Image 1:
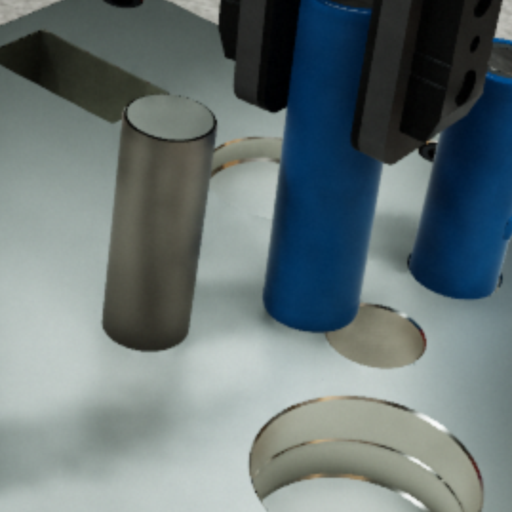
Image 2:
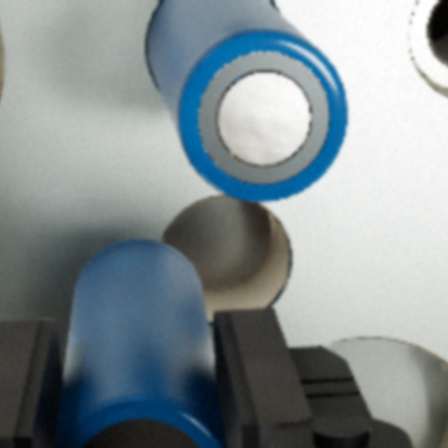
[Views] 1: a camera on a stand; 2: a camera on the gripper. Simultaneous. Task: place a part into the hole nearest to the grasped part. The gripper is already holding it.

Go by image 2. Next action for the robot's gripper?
Swing the part's back end 3° to the right, pivoting on its leading end. Shift the part 13 mm to the right and 1 mm toward the viewer. Then push it straight in.
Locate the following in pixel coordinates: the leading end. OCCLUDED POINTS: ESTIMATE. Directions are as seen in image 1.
(310, 306)
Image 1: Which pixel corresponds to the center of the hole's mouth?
(375, 335)
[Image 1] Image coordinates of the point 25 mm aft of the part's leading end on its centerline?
(327, 191)
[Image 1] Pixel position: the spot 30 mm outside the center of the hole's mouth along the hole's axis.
(406, 202)
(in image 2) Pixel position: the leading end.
(139, 299)
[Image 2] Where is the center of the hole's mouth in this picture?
(225, 261)
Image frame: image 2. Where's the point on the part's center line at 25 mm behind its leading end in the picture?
(139, 357)
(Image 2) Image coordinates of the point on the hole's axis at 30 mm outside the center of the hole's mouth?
(253, 330)
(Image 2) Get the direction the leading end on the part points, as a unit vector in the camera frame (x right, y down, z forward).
[-0.09, -0.37, 0.92]
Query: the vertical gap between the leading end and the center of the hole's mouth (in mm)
2
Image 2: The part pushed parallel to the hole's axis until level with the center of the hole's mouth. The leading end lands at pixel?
(138, 294)
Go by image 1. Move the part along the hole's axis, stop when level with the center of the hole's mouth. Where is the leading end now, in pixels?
(308, 314)
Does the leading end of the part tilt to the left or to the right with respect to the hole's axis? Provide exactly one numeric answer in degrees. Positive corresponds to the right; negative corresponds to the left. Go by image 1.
2
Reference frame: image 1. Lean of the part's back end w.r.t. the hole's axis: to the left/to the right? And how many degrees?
2° left
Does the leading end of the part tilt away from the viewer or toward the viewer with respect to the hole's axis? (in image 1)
Toward
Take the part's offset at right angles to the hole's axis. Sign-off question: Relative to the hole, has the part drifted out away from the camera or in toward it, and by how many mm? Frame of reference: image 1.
Out away from the camera, 2 mm
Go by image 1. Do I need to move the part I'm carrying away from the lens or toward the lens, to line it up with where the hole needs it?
I need to move it toward the lens.
